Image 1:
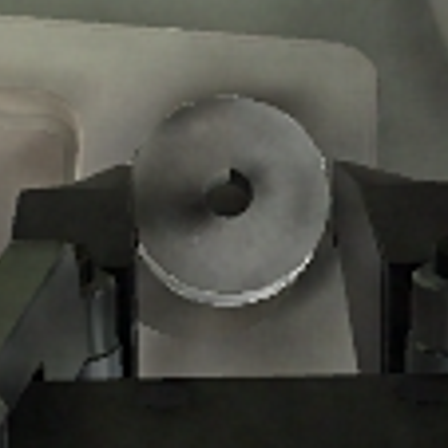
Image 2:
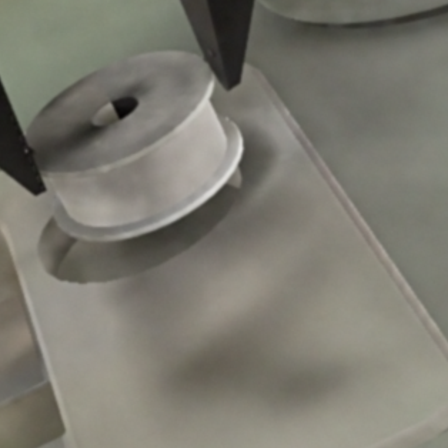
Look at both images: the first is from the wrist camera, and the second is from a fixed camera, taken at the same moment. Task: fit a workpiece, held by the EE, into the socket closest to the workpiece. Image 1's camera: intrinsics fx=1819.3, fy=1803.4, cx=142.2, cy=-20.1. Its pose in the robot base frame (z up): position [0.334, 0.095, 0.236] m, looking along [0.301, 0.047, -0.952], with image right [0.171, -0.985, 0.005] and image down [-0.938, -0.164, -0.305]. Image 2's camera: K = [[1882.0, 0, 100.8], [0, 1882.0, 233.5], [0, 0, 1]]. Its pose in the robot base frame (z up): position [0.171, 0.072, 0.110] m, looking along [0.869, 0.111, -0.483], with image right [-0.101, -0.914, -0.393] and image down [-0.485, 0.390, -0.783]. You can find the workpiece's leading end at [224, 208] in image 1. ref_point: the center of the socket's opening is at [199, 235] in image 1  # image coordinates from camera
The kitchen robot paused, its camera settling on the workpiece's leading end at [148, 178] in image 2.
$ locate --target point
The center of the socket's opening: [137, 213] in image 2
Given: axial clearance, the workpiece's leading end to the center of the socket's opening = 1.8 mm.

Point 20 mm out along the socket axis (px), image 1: [204, 208]
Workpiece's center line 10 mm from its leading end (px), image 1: [228, 194]
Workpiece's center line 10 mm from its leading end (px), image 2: [117, 114]
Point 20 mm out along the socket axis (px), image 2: [73, 80]
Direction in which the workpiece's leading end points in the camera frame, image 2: [0.40, 0.78, 0.49]
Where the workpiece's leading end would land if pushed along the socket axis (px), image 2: [153, 189]
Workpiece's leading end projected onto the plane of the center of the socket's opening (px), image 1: [224, 210]
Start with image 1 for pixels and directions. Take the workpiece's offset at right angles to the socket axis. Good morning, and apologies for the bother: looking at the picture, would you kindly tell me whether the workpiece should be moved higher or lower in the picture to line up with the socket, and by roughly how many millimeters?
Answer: Lower, by 3.4 mm
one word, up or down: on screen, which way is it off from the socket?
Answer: up
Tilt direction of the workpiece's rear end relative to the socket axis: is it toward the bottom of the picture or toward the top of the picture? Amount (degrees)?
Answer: 0 degrees
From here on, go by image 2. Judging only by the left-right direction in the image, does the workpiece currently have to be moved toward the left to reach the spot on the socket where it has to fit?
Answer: Yes
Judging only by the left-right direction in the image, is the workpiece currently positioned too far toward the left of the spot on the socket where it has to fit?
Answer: No
